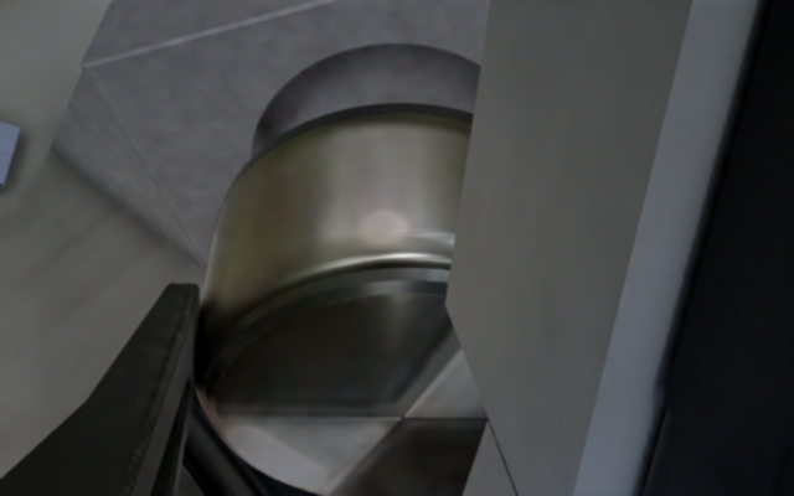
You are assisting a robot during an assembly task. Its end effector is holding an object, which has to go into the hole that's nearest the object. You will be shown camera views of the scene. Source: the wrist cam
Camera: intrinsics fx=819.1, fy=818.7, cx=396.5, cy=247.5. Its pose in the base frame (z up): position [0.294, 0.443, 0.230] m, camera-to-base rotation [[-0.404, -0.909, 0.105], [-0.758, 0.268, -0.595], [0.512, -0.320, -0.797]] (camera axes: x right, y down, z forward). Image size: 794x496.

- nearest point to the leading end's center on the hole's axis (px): [398, 307]

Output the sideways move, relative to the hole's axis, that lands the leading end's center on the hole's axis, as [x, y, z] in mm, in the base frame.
[-9.7, -3.6, -12.8]
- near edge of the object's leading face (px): [393, 102]
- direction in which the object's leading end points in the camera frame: [-0.02, -0.71, 0.70]

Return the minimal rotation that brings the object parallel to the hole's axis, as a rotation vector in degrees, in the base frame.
[1, 2, -1]
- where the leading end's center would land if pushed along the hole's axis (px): [393, 115]

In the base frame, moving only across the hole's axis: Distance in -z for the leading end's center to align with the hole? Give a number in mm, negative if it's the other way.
12.8
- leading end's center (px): [398, 250]
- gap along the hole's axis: 46.6 mm

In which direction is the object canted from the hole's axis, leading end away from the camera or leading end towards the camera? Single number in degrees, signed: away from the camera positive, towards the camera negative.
-2

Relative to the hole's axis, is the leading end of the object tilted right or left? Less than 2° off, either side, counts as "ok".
ok

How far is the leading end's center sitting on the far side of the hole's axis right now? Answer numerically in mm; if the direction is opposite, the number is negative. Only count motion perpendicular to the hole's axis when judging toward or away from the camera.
-16.5
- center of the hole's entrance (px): [394, 170]
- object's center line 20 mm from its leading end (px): [400, 330]
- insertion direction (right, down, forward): [-0.02, -0.69, 0.73]
